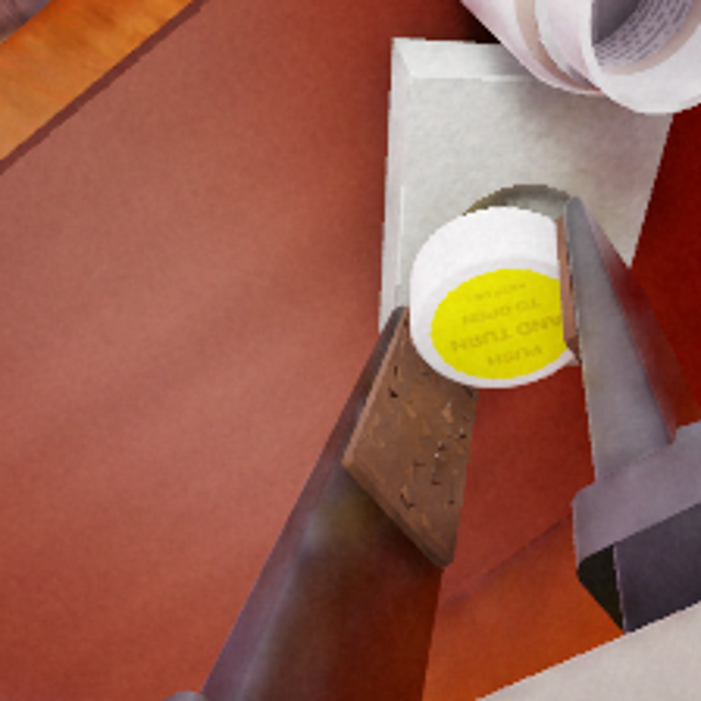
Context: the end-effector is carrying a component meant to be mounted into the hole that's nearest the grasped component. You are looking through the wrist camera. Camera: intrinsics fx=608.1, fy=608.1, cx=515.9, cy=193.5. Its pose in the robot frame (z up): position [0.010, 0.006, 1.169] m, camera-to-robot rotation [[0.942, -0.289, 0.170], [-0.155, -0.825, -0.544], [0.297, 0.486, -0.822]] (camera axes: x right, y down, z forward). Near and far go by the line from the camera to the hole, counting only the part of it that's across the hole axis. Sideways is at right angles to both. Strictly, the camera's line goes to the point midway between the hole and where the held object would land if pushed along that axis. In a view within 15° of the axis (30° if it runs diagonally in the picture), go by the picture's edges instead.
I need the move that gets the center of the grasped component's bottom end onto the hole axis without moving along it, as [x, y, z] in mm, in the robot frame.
[8.8, -9.1, 0.0]
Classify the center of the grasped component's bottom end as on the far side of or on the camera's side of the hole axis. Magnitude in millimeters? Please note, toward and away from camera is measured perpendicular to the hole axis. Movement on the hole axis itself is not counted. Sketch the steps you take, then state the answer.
Leading end at (497, 278), hole at (518, 253)
Gap along the axis ≈ 17.4 mm
Pushed straight in, it lands at (478, 235)
Its miss has a component of 33.7 px towards the camera
Scale that way ≈ 3.18 px/mm
Offset = 33.7 / 3.18 = 10.6 mm
Answer: 10.6 mm to the camera's side
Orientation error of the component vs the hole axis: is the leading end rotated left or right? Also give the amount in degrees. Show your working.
Leading end at (497, 278)
10 mm back along its center line: (503, 310)
If it were straight, that would be at (511, 308)
The difference has a component of 8.2 px left
At about 4.89 px/mm, that's 8.2 / 4.89 = 1.7 mm
Its rear end leans asin(1.7 / 10) = 10° that way, so its leading end points right
Answer: 10° right
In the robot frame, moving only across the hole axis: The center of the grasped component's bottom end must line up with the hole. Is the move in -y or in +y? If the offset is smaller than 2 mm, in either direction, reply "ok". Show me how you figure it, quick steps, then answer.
Move right ≈ 6.9 mm, along [0.98, 0.19, 0.00]
Move away from the camera ≈ 10.6 mm, along [0.19, -0.98, 0.00]
y: 6.9 × 0.19 + 10.6 × -0.98 = -9.1 mm
Answer: -y
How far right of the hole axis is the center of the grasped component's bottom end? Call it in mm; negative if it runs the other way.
-6.9
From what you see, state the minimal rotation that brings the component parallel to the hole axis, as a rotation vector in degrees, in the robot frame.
[0, 10, 0]
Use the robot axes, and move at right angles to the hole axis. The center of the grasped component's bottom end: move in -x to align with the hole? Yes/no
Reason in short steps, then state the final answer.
Move right ≈ 6.9 mm, along [0.98, 0.19, 0.00]
Move away from the camera ≈ 10.6 mm, along [0.19, -0.98, 0.00]
x: 6.9 × 0.98 + 10.6 × 0.19 = 8.8 mm
Answer: No
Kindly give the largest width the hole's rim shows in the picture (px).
158
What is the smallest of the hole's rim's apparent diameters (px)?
122
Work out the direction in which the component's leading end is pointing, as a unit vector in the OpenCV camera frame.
[-0.13, -0.53, 0.84]
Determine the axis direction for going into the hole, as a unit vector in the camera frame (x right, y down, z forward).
[-0.30, -0.49, 0.82]
